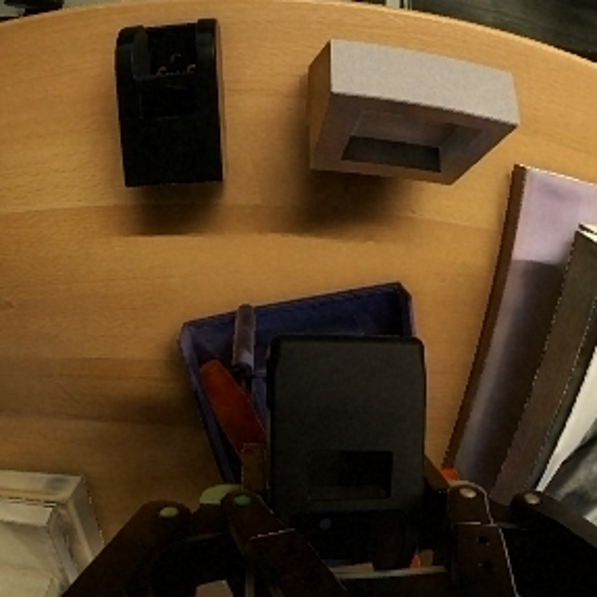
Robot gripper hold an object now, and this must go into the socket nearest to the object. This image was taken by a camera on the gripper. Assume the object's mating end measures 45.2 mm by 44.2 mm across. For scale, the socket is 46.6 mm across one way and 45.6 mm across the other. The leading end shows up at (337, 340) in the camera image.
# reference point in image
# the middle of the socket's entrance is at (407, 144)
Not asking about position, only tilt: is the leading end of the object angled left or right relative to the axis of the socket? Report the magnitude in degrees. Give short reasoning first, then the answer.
Leading end at (337, 340)
50 mm back along its center line: (335, 493)
If it were straight, that would be at (328, 492)
The difference has a component of 7.1 px right
At about 3.0 px/mm, that's 7.1 / 3.0 = 2.4 mm
Its back end leans asin(2.4 / 50) = 3° that way, so its leading end points left
=> Left, 3°
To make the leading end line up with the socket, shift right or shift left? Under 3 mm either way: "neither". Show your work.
Leading end at (337, 340), socket at (407, 144)
Gap along the axis ≈ 81.9 mm
Pushed straight in, it lands at (339, 113)
Its miss has a component of 66.3 px left
Scale that way ≈ 2.66 px/mm
Offset = 66.3 / 2.66 = 24.9 mm
=> Right
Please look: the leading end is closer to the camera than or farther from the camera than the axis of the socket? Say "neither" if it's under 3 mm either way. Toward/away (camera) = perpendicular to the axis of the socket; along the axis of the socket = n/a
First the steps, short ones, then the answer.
Leading end at (337, 340), socket at (407, 144)
Gap along the axis ≈ 81.9 mm
Pushed straight in, it lands at (339, 113)
Its miss has a component of 30.7 px closer to the camera
Scale that way ≈ 1.21 px/mm
Offset = 30.7 / 1.21 = 25.4 mm
=> Closer
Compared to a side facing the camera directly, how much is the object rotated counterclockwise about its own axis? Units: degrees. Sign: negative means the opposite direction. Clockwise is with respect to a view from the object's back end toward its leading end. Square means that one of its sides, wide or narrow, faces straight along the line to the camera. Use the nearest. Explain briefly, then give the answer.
Across its leading end, its midline runs from (269, 339) to (402, 342)
Square to the camera, that would run from (270, 340) to (404, 341)
So it's rolled about 10° clockwise
=> -10
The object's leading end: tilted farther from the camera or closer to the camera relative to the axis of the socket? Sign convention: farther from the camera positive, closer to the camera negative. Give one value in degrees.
1
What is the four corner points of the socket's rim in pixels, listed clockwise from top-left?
(361, 109), (483, 130), (440, 173), (340, 160)
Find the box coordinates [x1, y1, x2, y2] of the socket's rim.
[340, 109, 483, 173]
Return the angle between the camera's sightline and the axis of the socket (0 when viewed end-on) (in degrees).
63°
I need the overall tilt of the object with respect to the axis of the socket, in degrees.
3°
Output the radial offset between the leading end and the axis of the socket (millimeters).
35.6 mm
